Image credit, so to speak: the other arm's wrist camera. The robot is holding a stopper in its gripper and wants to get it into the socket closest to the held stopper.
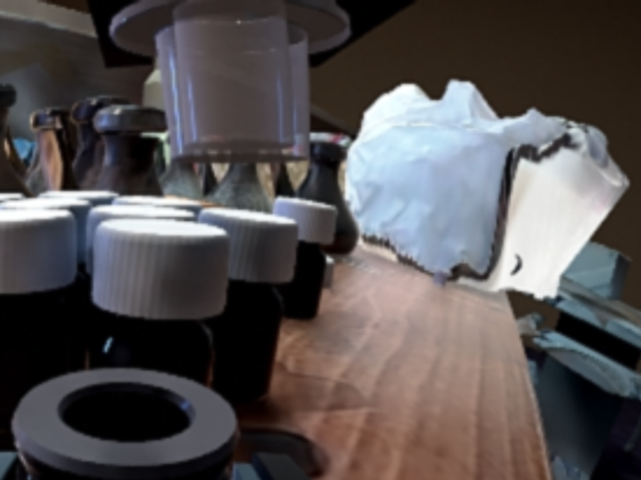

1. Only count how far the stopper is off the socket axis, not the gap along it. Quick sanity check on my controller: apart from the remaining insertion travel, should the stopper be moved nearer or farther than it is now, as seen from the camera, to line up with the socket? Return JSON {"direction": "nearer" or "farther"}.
{"direction": "nearer"}
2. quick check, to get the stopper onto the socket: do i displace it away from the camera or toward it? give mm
toward the camera, 1 mm
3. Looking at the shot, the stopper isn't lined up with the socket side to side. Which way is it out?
Right
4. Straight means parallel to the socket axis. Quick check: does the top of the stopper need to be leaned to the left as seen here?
No.
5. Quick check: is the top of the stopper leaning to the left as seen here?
Yes.
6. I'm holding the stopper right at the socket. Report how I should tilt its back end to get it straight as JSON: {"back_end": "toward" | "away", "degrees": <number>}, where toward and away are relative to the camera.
{"back_end": "toward", "degrees": 6}
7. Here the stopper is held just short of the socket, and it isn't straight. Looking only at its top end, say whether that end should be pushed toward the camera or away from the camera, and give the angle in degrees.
Toward the camera, 6°
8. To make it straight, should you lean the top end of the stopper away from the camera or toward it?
toward
